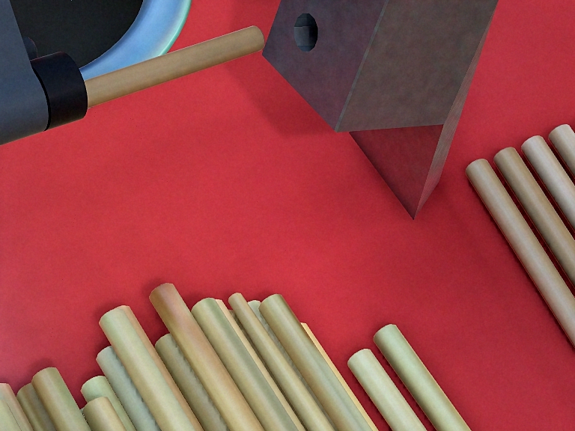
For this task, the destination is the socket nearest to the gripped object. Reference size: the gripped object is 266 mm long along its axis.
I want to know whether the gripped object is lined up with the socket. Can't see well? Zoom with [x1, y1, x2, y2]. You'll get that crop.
[130, 0, 350, 220]
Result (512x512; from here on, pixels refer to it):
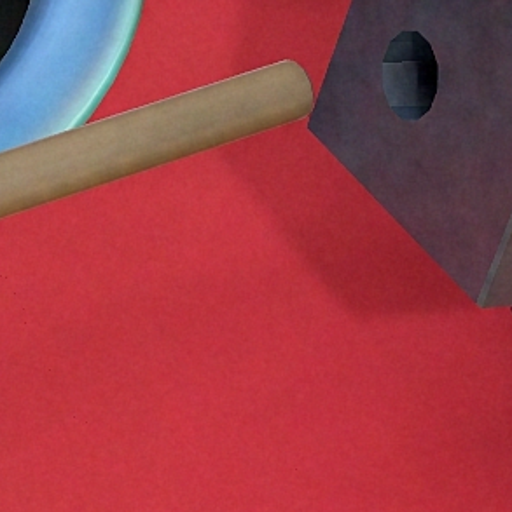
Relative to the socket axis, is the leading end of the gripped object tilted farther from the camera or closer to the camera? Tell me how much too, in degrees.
closer, 4°
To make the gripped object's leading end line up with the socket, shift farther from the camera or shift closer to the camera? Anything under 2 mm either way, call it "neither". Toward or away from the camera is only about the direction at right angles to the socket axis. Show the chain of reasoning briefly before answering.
Leading end at (298, 87), socket at (409, 75)
Gap along the axis ≈ 8.7 mm
Pushed straight in, it lands at (360, 86)
Its miss has a component of 49.1 px farther from the camera
Scale that way ≈ 5.53 px/mm
Offset = 49.1 / 5.53 = 8.9 mm
So: closer
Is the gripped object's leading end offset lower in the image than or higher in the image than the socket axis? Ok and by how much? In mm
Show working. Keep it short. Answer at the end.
Leading end at (298, 87), socket at (409, 75)
Gap along the axis ≈ 8.7 mm
Pushed straight in, it lands at (360, 86)
Its miss has a component of 9.0 px down in the image
Scale that way ≈ 9.02 px/mm
Offset = 9.0 / 9.02 = 1.0 mm
So: lower, 1.0 mm
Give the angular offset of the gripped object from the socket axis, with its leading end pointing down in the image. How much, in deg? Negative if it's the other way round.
-14
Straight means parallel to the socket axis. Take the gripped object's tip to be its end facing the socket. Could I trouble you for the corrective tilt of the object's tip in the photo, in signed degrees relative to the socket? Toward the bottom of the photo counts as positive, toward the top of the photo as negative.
+14°
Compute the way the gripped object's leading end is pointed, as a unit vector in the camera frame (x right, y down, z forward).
[0.81, -0.32, 0.50]
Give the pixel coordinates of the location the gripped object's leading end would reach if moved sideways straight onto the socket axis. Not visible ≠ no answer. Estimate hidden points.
(347, 77)
